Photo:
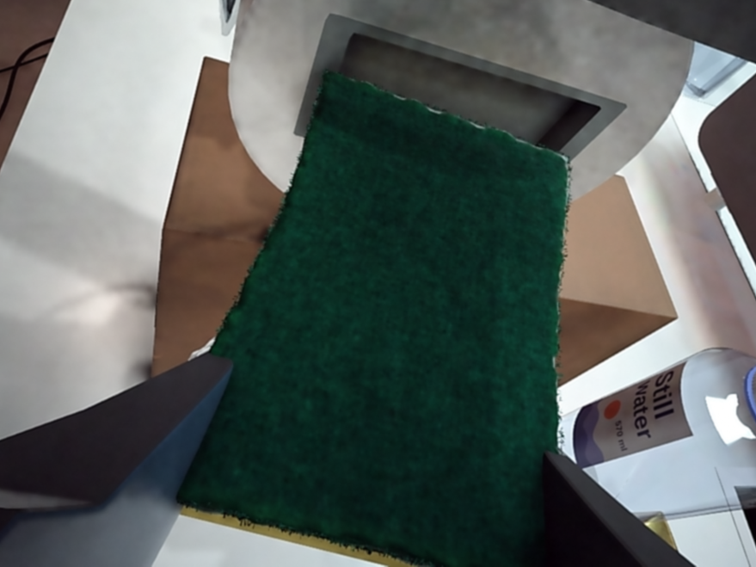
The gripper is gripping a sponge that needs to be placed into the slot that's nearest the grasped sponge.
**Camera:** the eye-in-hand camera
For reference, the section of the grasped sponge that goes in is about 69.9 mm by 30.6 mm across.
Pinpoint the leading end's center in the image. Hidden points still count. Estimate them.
(433, 145)

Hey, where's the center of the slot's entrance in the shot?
(457, 119)

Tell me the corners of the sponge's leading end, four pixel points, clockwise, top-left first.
(324, 62), (572, 151), (521, 213), (308, 140)

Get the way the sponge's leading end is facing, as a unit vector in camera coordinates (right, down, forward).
[0.19, -0.80, 0.56]

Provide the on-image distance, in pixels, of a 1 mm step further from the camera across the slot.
2.5

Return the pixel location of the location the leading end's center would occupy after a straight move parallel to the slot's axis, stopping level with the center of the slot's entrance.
(431, 125)

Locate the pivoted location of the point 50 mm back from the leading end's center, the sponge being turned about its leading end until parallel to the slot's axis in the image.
(453, 307)

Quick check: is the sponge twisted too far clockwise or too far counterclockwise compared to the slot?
counterclockwise

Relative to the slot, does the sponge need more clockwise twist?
Yes.

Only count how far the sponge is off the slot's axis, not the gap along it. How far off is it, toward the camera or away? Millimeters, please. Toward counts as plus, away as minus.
-1 mm

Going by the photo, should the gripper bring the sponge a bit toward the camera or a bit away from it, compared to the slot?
A bit toward the camera, 1 mm.

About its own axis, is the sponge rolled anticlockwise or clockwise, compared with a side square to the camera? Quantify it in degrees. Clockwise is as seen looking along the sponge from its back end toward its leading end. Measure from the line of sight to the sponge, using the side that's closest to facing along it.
Clockwise, 10°

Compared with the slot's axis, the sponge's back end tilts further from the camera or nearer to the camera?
Nearer

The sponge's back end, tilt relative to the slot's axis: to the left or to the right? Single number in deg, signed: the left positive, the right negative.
14

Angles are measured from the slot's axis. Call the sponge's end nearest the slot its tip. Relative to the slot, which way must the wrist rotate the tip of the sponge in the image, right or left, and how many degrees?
Left, 14 degrees

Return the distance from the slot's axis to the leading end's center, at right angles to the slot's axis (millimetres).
8 mm
